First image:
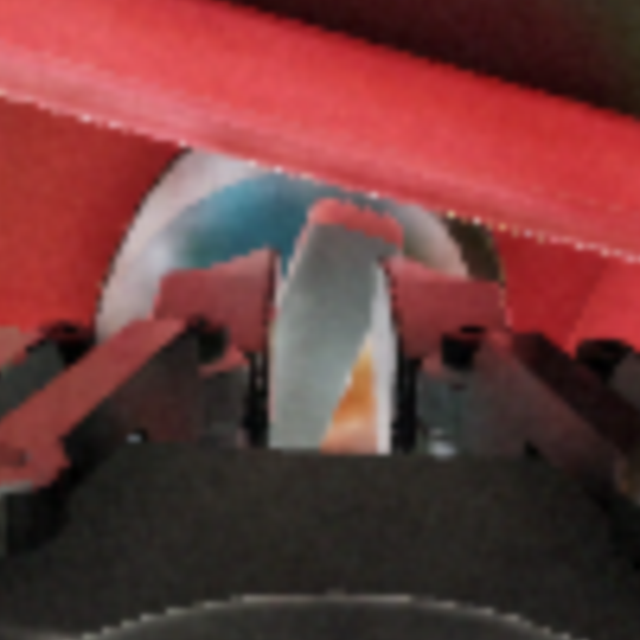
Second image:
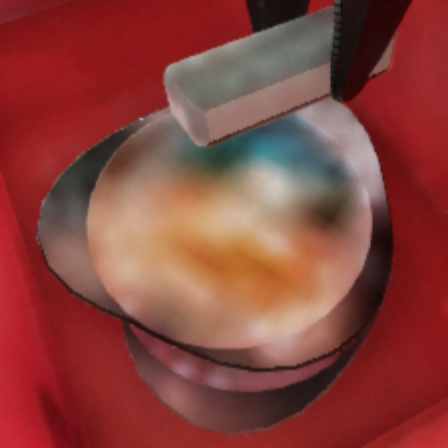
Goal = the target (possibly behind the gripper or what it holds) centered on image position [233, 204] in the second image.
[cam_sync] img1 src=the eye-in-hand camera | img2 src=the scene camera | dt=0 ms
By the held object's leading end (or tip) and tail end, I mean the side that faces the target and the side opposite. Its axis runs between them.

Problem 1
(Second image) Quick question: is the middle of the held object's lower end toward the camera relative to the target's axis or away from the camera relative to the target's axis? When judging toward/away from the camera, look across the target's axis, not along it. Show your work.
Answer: The second image: leading end at (282, 96), target at (233, 204)
The first image: leading end at (317, 316), target at (307, 344)
Let g be the gap along the axis, d the offset away from the second image's camera, and s the offset to the right in the second image
s ≈ 7.5 mm
In the second image it looks 17.5 mm out along the axis: 0.52 g + 0.85 d - 0.08 s = 17.5
In the first image it looks -3.2 mm out along the axis: 0.56 g - 0.77 d - 0.31 s = -3.2
Solving: g = 15.1 mm, d = 12.1 mm
So: away
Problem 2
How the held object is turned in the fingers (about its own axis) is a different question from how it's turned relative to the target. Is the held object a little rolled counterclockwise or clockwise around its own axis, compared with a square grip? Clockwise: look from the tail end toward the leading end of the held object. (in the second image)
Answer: clockwise
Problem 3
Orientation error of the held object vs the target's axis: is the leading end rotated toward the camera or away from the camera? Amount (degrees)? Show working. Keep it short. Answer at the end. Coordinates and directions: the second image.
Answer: If it were straight, the held object would be seen about 45° from end-on
It's seen about 57° from end-on
Its tail end leans 57 - 45 = 12° away from the camera, so its leading end points toward the camera
So: toward, 12°
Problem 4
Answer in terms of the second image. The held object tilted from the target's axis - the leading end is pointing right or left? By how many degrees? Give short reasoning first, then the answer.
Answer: Leading end at (282, 96)
10 mm back along its center line: (281, 35)
If it were straight, that would be at (289, 43)
The difference has a component of 7.5 px left
At about 6.87 px/mm, that's 7.5 / 6.87 = 1.1 mm
Its tail end leans asin(1.1 / 10) = 6° that way, so its leading end points right
So: right, 6°
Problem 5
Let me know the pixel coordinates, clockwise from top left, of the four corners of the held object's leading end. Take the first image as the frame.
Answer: (319, 190), (405, 218), (314, 435), (233, 409)
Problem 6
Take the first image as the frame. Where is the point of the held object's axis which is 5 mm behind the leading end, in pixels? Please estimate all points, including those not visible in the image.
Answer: (316, 333)
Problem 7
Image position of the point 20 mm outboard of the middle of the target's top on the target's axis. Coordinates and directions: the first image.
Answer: (334, 420)
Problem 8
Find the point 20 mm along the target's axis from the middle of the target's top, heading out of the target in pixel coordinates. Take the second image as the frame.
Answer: (231, 130)
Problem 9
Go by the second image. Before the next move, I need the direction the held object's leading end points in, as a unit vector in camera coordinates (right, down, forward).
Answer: [0.11, 0.60, 0.79]
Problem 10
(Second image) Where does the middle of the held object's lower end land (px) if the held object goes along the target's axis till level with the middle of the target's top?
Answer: (276, 153)
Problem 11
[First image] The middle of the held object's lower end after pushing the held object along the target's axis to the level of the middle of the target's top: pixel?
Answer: (297, 263)
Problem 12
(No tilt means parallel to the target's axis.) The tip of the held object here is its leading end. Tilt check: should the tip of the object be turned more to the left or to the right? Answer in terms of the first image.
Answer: left
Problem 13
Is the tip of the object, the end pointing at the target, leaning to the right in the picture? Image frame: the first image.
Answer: Yes
